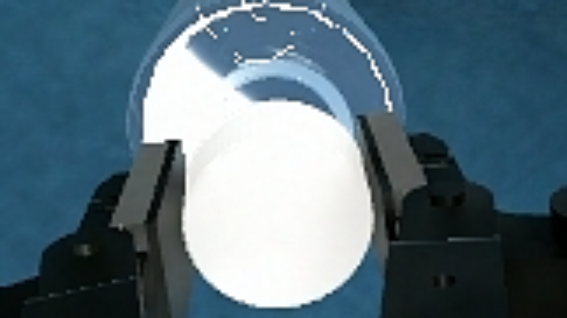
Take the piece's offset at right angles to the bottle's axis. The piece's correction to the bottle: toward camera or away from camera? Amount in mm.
Toward camera, 3.3 mm.
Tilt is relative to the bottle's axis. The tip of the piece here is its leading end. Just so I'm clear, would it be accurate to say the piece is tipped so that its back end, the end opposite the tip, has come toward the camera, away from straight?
No
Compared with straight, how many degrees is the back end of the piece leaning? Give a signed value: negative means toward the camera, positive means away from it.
+7°
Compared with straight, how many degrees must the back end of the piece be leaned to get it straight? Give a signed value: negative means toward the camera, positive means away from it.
-7°
